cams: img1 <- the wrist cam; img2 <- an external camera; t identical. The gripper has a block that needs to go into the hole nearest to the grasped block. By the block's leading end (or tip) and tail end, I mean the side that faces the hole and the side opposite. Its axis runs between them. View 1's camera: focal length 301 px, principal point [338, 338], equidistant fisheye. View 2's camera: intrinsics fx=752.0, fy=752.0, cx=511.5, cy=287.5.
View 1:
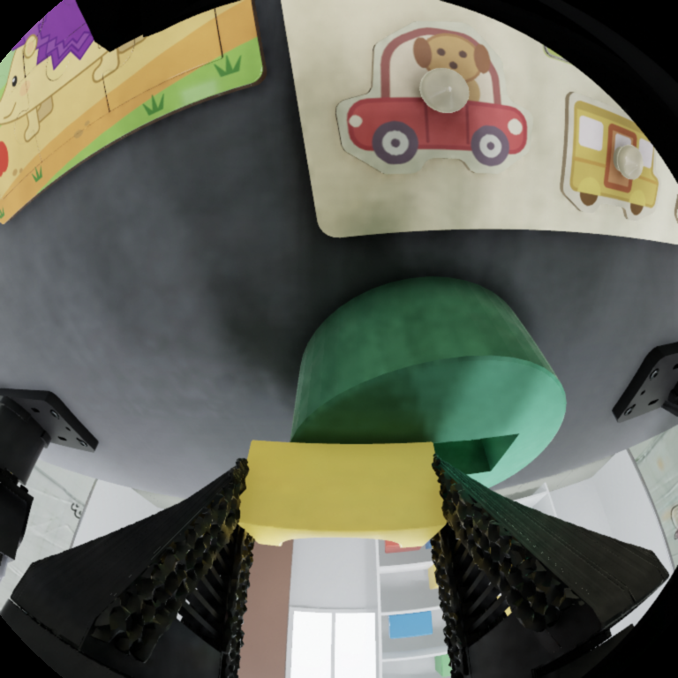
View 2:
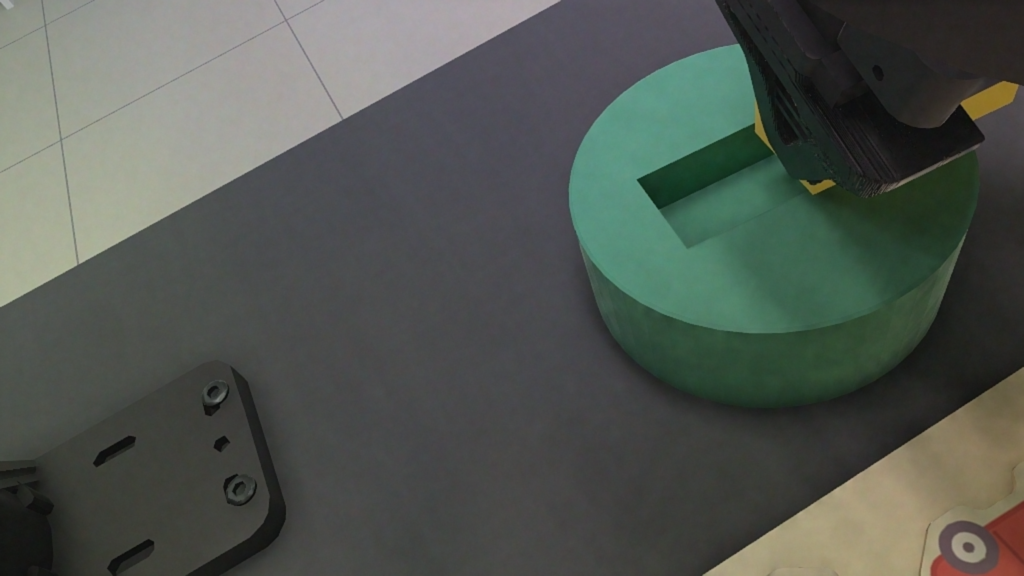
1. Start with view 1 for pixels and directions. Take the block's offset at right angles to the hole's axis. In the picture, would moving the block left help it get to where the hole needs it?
No
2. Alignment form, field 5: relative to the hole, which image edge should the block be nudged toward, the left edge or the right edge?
Right edge
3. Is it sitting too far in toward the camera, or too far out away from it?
Too far in toward the camera
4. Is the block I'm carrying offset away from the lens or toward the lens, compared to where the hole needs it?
It's offset toward the lens.
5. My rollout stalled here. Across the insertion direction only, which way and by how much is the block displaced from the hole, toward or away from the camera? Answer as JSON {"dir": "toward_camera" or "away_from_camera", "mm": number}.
{"dir": "toward_camera", "mm": 9}
